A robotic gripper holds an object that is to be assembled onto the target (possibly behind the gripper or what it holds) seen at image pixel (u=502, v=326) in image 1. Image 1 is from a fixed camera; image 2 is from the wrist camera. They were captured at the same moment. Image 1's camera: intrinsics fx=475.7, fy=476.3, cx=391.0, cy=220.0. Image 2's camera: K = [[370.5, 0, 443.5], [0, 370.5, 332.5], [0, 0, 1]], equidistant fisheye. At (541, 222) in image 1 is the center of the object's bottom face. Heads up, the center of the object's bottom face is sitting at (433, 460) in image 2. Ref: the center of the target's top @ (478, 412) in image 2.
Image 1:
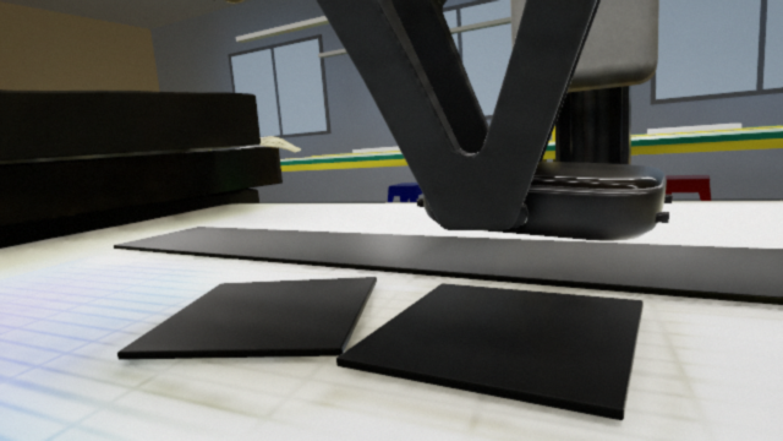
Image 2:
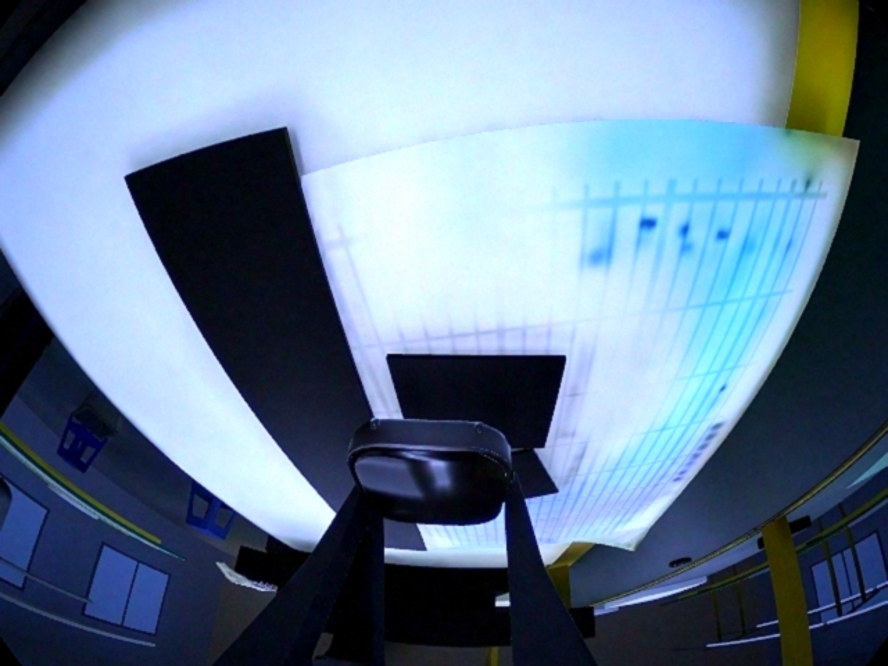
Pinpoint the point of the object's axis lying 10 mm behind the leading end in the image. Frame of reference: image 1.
(542, 179)

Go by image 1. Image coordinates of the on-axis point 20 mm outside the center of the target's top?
(499, 237)

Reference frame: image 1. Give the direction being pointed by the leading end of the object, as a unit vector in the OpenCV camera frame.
[0.03, 0.98, 0.19]

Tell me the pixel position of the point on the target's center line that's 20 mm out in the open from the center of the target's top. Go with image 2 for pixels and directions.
(477, 466)

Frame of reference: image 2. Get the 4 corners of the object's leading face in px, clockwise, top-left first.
(356, 411), (504, 417), (491, 492), (383, 488)

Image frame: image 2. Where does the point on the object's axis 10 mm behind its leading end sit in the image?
(430, 491)

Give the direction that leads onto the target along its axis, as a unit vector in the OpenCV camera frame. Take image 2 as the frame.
[0.06, -0.69, 0.72]

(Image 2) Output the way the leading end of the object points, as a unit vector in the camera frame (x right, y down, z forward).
[0.06, -0.65, 0.75]

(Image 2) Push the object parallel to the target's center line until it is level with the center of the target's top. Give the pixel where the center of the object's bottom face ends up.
(438, 401)

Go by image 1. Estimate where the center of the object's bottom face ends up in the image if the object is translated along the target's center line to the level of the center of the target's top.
(543, 309)

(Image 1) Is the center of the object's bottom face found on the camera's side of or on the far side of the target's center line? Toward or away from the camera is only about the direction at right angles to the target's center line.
Far side

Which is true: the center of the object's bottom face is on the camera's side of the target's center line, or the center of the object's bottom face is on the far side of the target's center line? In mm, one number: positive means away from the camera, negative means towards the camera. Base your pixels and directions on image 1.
10.9

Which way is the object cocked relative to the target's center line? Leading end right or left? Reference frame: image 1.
Left

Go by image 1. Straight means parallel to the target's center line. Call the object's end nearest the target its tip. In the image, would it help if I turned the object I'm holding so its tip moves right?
Yes

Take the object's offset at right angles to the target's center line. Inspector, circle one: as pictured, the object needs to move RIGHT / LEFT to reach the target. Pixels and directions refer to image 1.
Left

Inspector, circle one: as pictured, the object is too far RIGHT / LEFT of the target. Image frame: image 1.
Right

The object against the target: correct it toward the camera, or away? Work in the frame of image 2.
away

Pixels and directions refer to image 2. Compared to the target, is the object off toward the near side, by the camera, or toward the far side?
Toward the near side, 5.2 mm.

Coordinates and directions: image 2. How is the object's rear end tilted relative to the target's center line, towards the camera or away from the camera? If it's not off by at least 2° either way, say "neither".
Towards

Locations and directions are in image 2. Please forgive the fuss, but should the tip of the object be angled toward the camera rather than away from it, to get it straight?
Yes
